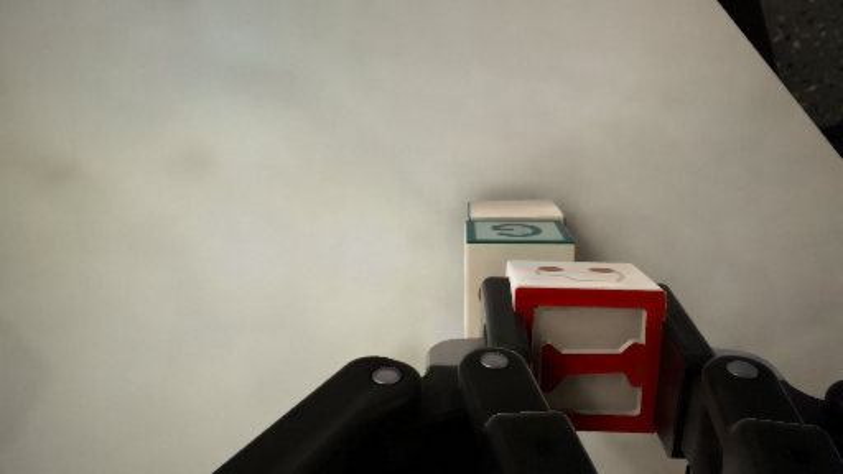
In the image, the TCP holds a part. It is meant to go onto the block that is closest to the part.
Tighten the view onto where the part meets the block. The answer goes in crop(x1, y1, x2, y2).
crop(420, 140, 700, 420)
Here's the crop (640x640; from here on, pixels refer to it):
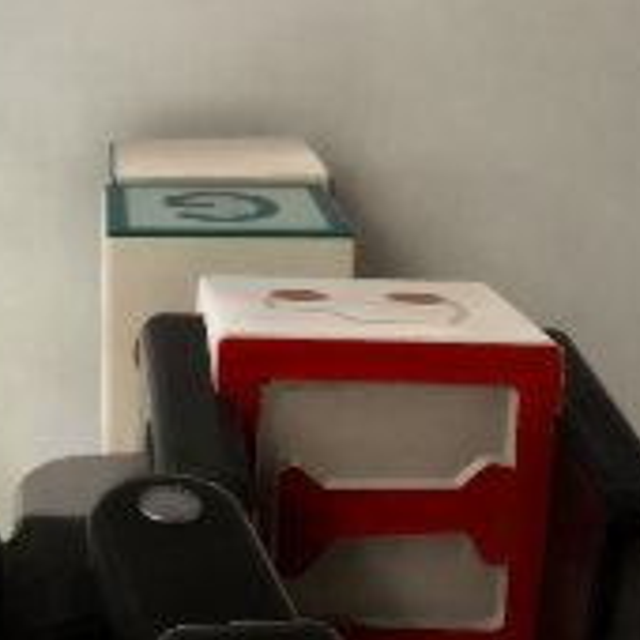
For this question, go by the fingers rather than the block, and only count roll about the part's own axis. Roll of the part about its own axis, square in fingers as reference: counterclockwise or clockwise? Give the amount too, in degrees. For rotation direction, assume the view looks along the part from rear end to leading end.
1.2 deg counterclockwise
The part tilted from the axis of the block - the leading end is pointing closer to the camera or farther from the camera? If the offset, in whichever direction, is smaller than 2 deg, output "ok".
farther
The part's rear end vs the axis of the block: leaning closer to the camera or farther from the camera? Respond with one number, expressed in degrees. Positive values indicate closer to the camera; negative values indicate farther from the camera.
4.3
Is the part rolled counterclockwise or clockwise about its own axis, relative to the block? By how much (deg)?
1.0 deg clockwise
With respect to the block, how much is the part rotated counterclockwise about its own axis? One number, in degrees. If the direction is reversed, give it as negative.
-1.0
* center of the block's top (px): [228, 354]
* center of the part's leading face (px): [335, 416]
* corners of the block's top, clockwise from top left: [104, 232], [360, 233], [350, 474], [102, 471]
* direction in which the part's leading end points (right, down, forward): [0.05, -0.15, 0.99]
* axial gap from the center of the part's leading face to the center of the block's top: 25.0 mm
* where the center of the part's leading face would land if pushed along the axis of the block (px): [306, 346]
